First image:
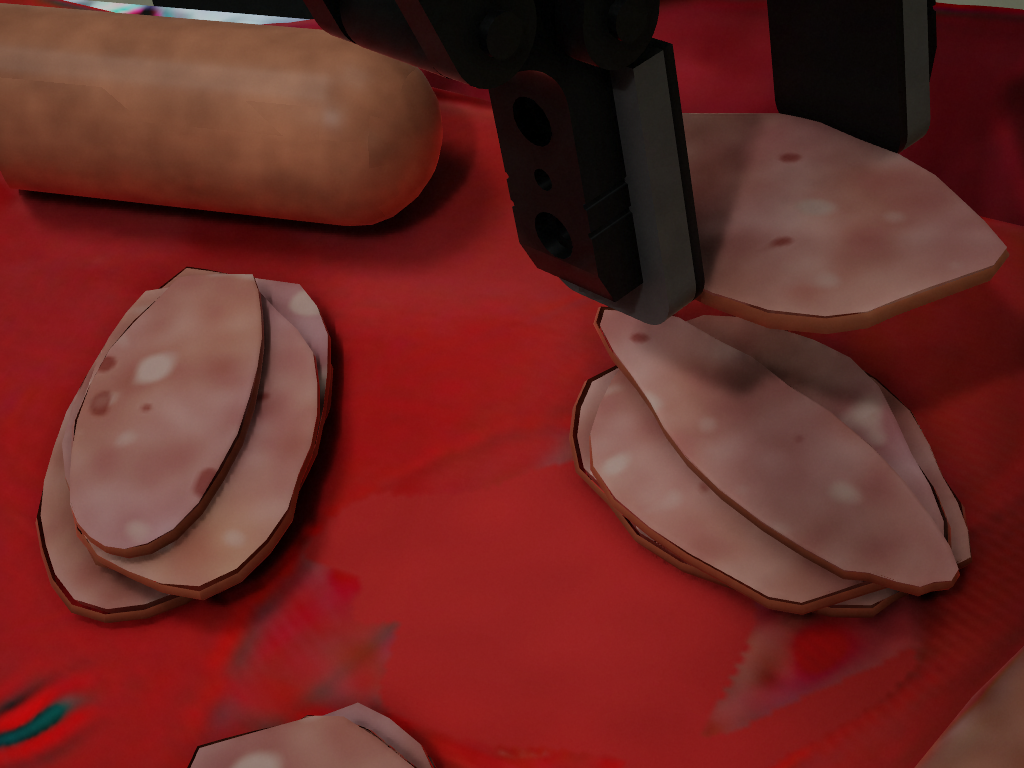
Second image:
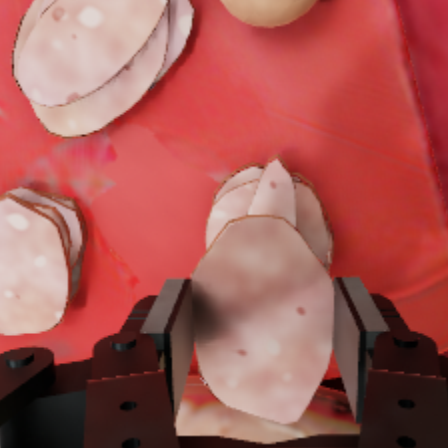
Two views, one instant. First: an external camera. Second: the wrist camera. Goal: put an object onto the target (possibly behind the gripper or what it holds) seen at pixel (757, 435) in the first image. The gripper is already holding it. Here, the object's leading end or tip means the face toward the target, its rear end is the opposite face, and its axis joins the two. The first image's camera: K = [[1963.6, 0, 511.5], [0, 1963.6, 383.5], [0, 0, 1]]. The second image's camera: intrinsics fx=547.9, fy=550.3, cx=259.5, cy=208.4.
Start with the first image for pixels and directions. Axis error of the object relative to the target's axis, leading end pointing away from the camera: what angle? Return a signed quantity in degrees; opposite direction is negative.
-10

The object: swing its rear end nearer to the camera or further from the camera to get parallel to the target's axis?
Nearer

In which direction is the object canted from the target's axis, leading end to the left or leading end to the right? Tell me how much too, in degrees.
Right, 1 deg
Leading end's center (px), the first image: (764, 221)
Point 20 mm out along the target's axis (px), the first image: (752, 343)
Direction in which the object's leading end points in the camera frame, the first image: [0.13, 0.78, 0.61]
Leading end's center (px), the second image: (262, 321)
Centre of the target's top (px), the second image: (262, 256)
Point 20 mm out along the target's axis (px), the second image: (256, 286)
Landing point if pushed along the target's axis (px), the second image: (274, 255)
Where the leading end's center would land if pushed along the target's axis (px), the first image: (771, 417)

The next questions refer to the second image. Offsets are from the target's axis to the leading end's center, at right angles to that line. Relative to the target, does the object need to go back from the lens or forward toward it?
Back from the lens, 1.4 mm.

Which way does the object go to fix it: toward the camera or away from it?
Away from the camera, 1.4 mm.

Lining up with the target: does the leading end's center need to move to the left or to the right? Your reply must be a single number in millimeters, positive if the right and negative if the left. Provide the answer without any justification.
-3.9

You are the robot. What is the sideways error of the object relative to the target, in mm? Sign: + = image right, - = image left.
+3.9 mm

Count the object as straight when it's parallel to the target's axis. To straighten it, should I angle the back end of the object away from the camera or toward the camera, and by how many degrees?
Away from the camera, 9 degrees

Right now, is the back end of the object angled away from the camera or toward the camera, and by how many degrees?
Toward the camera, 9 degrees
